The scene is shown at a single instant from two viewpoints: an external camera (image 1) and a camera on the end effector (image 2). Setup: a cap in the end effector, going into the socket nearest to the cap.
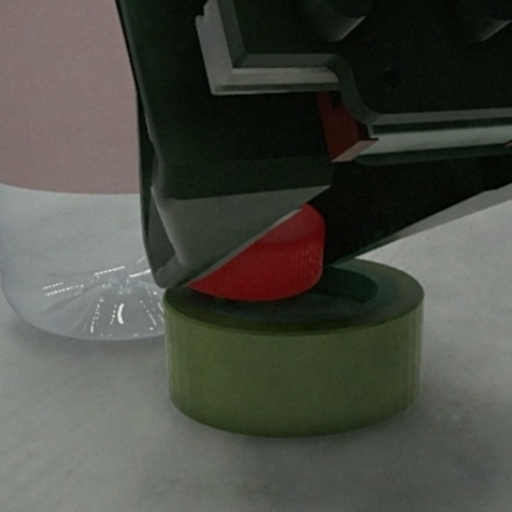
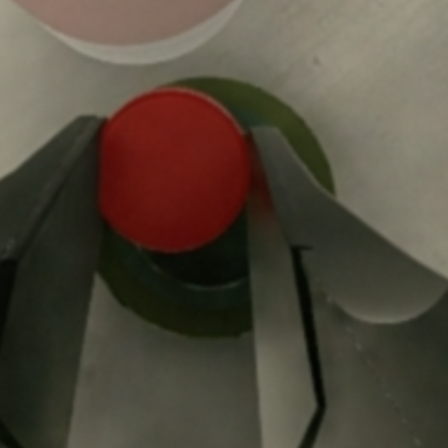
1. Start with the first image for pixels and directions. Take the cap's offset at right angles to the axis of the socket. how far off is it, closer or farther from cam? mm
farther, 4 mm

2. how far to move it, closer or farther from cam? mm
closer, 4 mm

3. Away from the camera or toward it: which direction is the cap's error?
Away from the camera.

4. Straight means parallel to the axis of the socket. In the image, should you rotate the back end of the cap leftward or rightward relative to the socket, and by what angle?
Leftward, 5.4°

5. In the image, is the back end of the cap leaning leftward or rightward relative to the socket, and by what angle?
Rightward, 5.4°

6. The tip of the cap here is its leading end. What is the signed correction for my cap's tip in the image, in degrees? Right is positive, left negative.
5.4°

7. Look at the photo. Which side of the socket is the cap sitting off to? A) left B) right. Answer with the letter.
A

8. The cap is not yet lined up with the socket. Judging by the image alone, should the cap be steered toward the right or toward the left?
Toward the right

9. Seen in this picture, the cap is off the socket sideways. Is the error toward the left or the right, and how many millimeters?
Toward the left, 10 mm

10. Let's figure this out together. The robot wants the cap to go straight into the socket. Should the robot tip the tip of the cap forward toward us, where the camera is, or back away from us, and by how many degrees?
Forward toward us, 10.3 degrees.
